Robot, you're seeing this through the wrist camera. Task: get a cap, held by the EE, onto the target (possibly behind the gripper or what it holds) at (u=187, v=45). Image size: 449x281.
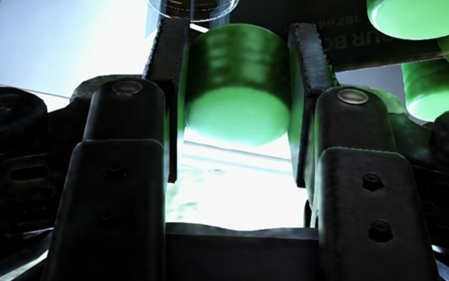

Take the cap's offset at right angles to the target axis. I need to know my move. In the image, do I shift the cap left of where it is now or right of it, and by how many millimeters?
Left of it, 12.7 mm

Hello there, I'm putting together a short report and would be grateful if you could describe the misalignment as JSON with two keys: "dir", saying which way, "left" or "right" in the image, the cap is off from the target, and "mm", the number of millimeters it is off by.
{"dir": "right", "mm": 12.7}

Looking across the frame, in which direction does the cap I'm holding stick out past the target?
To the right.

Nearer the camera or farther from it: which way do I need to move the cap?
Farther from it.

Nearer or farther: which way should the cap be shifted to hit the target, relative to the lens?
Farther

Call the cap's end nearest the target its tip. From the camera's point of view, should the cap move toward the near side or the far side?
Toward the far side.

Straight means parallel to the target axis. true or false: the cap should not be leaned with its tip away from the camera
true
